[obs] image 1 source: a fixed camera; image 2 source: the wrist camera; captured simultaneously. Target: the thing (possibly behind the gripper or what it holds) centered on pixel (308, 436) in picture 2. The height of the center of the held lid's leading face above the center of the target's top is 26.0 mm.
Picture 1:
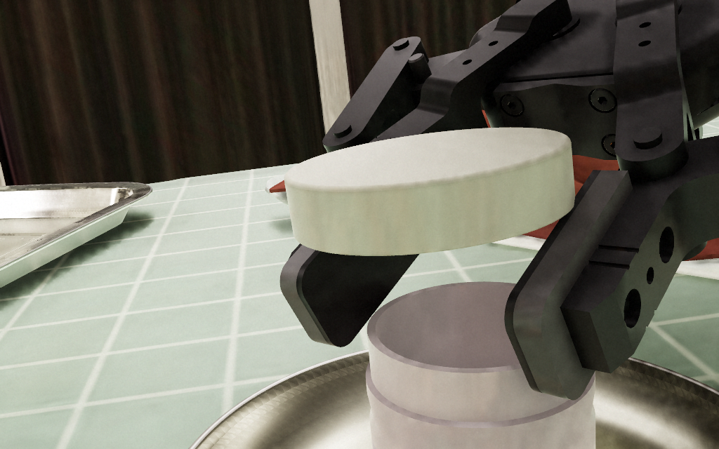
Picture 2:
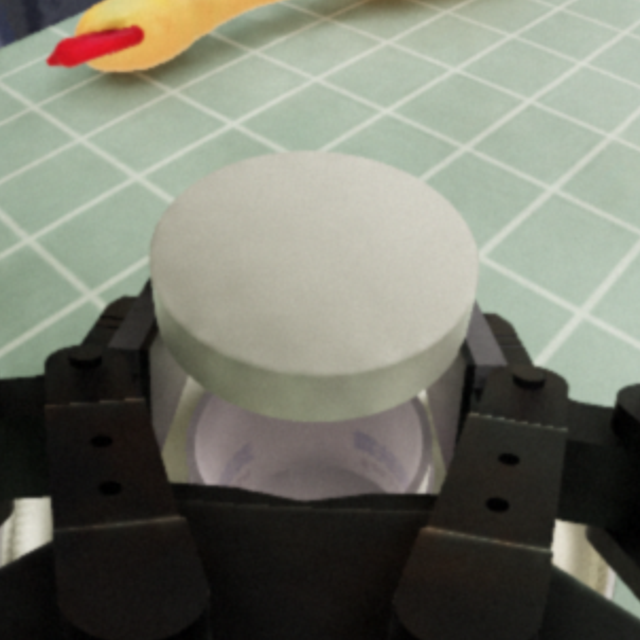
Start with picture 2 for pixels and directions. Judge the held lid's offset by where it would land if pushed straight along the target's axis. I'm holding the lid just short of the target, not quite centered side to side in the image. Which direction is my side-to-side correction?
Leftward.
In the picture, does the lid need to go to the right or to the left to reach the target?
It needs to go to the left.
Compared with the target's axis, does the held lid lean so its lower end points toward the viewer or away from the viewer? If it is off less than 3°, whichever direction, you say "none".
none
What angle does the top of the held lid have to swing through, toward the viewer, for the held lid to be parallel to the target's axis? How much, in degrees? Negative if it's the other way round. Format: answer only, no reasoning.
0
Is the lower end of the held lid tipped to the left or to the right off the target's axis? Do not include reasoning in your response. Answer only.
Left
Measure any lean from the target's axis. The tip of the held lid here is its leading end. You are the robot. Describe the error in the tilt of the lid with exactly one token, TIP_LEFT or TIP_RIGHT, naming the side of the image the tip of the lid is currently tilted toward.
TIP_LEFT
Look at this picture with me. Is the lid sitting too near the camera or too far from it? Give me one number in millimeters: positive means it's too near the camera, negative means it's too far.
-10.3 mm
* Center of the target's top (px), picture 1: (475, 320)
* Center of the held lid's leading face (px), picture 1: (431, 212)
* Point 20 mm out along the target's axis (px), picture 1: (469, 228)
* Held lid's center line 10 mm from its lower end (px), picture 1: (425, 160)
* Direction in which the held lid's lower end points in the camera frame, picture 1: [0.14, 0.96, 0.24]
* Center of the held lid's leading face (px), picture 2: (312, 295)
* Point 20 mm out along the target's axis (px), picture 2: (305, 365)
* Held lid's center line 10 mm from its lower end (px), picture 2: (314, 251)
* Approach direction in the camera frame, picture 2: [0.01, 0.78, 0.63]
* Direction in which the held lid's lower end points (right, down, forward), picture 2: [-0.05, 0.77, 0.63]
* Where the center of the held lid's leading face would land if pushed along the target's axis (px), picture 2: (315, 392)
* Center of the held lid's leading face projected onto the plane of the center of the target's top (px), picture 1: (441, 337)
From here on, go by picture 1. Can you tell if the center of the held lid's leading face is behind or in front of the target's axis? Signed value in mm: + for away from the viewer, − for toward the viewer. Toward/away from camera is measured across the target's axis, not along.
-7.7
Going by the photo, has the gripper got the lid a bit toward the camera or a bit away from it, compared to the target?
A bit toward the camera, 7.7 mm.
